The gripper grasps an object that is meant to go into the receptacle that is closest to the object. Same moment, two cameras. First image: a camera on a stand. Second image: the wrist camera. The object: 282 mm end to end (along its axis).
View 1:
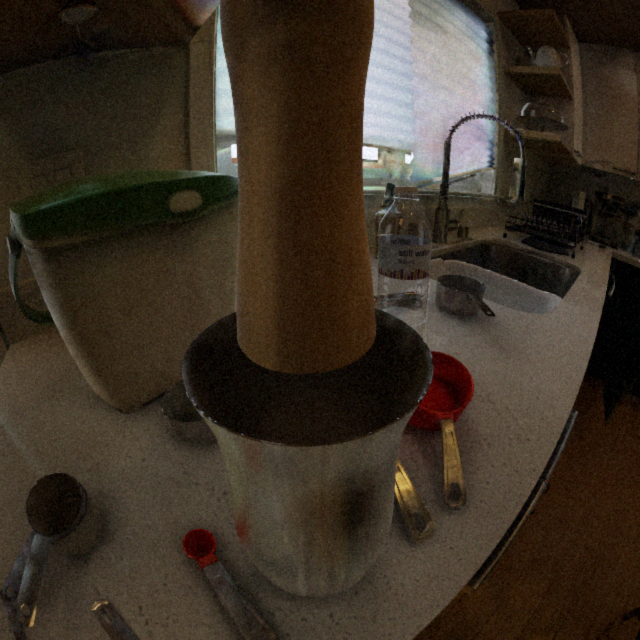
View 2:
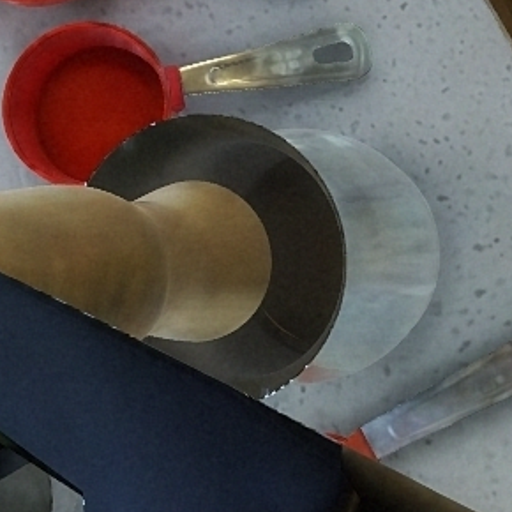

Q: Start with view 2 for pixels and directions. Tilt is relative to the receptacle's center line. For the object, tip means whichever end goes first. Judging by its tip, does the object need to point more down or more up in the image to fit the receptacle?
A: down
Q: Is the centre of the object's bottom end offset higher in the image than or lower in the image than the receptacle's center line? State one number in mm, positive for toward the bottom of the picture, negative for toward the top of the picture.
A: 0
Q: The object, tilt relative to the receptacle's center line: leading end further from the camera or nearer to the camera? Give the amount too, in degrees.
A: 1.6 degrees further
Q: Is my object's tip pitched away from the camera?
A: Yes.
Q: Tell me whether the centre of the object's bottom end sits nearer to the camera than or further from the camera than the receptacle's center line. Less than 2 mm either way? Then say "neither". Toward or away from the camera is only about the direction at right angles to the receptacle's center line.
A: neither
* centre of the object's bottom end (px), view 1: [306, 334]
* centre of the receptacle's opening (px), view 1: [306, 350]
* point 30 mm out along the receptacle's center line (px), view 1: [304, 258]
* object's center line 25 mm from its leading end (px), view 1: [302, 256]
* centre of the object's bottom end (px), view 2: [195, 260]
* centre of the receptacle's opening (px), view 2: [202, 260]
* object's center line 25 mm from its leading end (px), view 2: [167, 264]
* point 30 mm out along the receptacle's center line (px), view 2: [165, 262]
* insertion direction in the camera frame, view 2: [0.32, 0.09, 0.94]
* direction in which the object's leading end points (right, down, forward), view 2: [0.30, 0.06, 0.95]
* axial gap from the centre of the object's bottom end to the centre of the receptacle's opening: 6 mm
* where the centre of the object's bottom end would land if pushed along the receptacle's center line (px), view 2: [202, 260]
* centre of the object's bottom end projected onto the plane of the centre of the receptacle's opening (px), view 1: [307, 349]
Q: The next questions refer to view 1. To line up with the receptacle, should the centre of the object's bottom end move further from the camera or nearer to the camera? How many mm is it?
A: 0 mm
